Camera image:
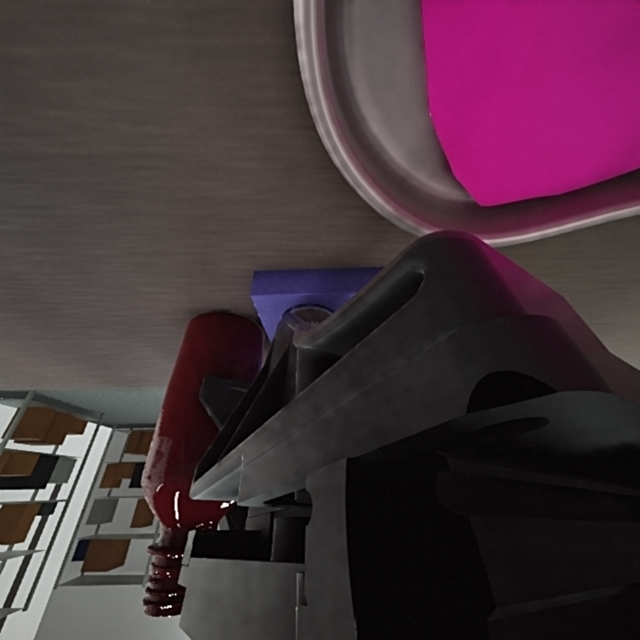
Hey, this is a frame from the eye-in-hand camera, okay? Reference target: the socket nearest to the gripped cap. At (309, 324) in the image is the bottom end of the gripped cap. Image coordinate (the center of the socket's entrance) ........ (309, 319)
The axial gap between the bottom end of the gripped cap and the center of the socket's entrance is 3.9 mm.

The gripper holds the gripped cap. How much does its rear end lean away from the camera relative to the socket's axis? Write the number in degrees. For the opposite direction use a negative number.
-8

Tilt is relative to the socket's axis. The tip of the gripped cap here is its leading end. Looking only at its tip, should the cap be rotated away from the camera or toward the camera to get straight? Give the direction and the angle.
Toward the camera, 8°

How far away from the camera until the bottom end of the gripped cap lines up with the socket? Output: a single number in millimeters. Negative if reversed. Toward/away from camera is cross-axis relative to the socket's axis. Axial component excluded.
+0.6

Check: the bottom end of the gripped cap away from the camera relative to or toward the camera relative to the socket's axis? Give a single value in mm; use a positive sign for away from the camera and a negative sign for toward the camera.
-0.6
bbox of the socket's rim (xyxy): [282, 303, 337, 332]
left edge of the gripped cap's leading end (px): (282, 325)
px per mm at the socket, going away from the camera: 0.9
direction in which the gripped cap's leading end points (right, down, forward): [-0.04, -0.77, 0.64]
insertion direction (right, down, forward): [-0.01, -0.85, 0.53]
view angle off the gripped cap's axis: 51°
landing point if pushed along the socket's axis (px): (309, 318)
